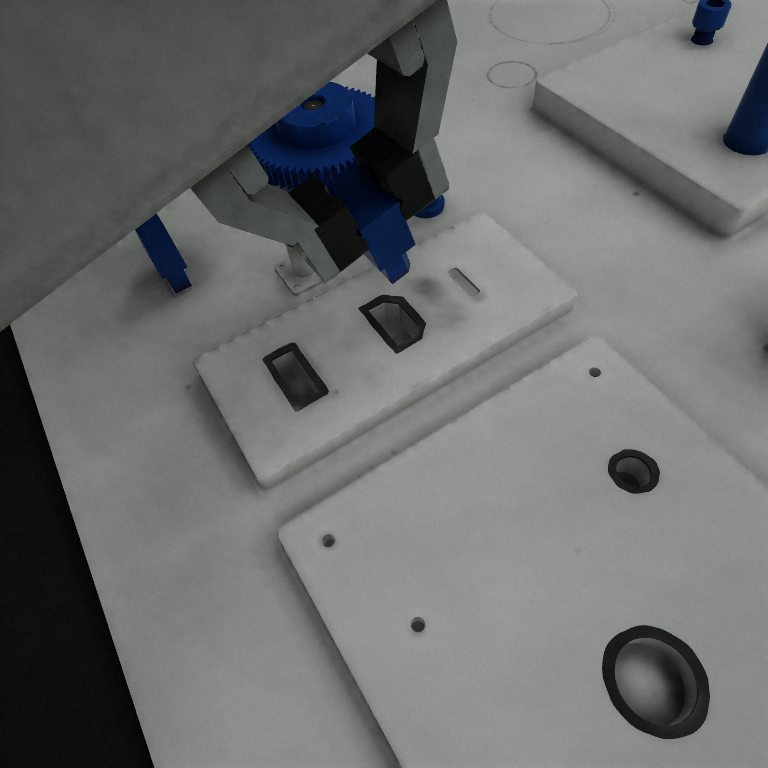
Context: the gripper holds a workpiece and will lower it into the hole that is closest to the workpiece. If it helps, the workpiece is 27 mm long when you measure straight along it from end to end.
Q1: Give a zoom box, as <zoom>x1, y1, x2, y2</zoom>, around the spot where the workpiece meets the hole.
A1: <zoom>290, 100, 550, 360</zoom>
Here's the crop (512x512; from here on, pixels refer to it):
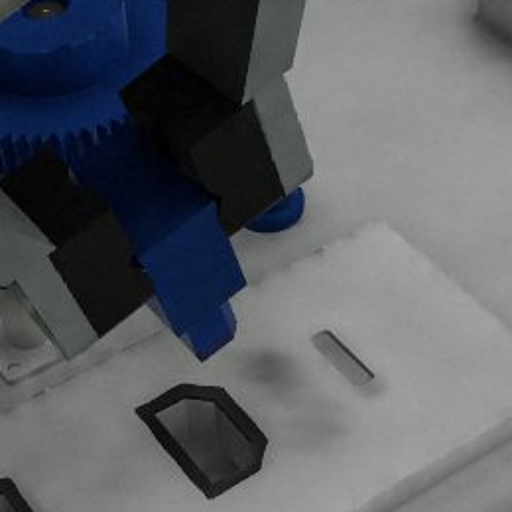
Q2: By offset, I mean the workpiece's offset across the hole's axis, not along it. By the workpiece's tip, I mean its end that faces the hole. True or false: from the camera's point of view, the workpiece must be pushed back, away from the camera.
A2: False
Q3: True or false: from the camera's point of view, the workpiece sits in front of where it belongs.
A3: False
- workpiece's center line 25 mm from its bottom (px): [136, 198]
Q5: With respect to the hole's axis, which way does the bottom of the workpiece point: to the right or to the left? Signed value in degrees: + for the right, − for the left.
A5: 13.1
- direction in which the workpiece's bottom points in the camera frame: [0.29, 0.42, 0.86]
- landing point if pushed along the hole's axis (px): [202, 415]
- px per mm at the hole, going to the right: 6.1
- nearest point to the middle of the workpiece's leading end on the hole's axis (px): [197, 333]
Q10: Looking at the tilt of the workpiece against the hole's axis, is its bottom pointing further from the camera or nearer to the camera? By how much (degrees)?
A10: further, 6.3°
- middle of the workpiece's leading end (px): [192, 314]
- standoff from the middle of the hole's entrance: 23.1 mm
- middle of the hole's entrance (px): [207, 433]
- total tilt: 14.5°
